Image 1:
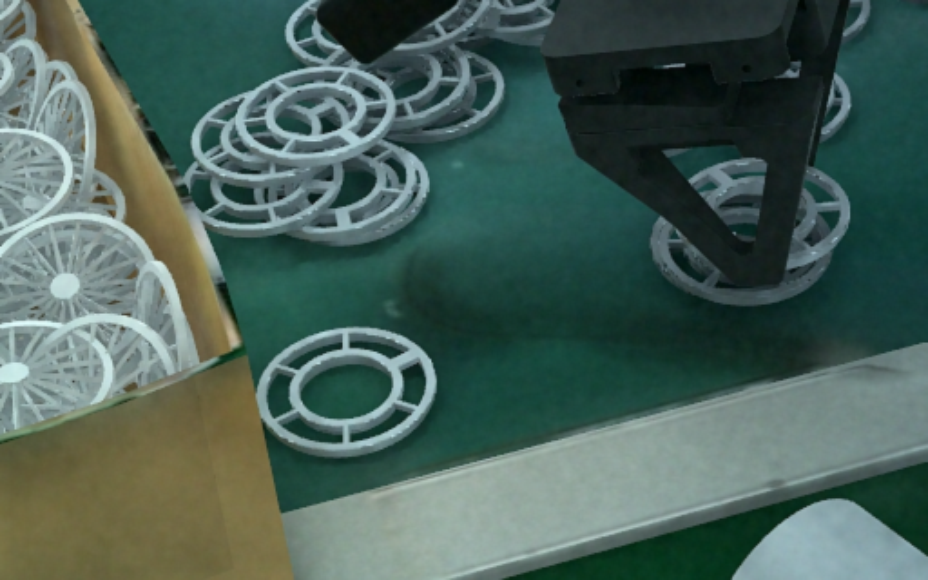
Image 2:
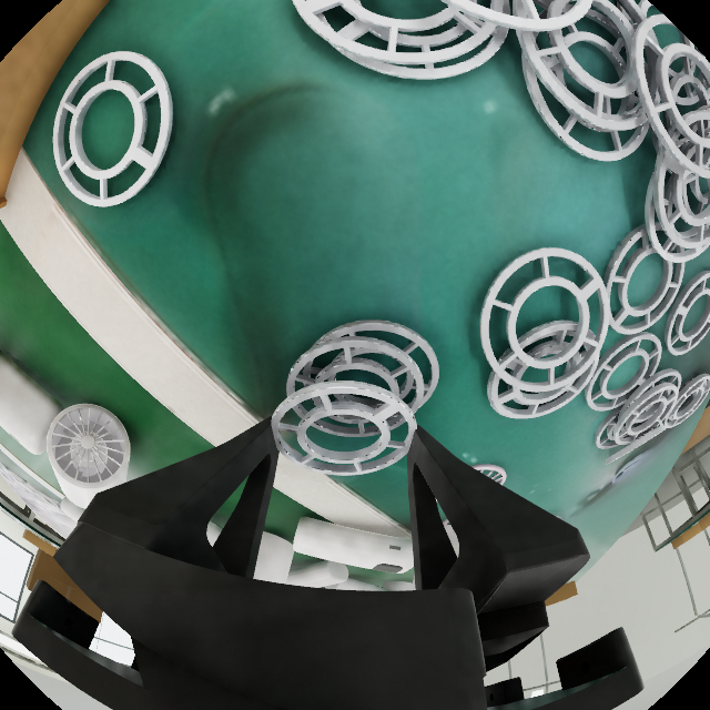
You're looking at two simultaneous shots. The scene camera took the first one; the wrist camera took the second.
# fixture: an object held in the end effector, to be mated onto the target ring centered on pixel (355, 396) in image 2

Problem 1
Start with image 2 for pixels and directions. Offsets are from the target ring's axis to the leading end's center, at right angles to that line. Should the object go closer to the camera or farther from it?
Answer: Closer
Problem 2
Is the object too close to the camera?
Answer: No.
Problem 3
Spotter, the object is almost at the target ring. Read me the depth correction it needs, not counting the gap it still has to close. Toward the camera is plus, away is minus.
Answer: +5 mm
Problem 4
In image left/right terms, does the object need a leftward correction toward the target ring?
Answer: No
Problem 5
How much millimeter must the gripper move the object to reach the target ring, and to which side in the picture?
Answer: 4 mm to the right
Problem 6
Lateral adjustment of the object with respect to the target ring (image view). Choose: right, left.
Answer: Right
